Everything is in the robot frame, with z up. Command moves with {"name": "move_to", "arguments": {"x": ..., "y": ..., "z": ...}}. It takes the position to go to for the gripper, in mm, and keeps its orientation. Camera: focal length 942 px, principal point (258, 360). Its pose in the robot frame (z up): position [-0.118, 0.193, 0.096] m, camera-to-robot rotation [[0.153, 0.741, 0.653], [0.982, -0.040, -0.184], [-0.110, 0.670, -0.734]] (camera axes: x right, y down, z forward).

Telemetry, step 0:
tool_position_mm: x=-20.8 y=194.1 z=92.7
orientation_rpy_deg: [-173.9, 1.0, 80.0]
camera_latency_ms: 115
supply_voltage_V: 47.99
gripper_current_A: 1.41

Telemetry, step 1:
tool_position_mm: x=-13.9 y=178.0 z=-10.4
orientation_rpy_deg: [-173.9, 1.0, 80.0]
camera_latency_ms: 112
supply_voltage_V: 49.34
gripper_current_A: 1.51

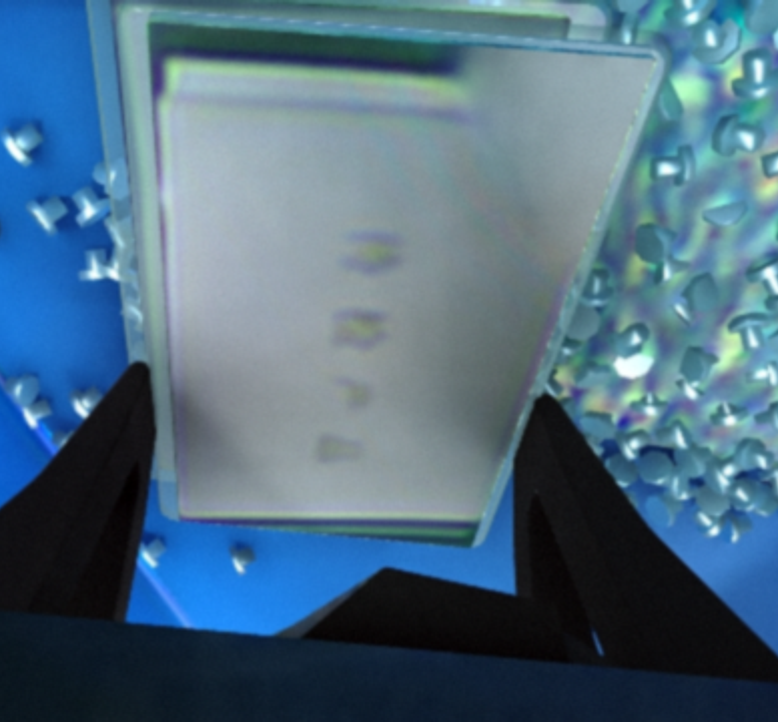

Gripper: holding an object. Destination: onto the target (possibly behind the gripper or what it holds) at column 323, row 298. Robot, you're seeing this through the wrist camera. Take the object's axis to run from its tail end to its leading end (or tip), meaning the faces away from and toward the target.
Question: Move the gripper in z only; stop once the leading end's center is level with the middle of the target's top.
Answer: {"name": "move_to", "arguments": {"x": -13.9, "y": 178.0, "z": -18.9}}
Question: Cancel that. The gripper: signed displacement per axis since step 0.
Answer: x=6.9 y=-16.1 z=-103.1
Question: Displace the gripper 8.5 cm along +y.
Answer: {"name": "move_to", "arguments": {"x": -13.9, "y": 263.0, "z": -10.4}}
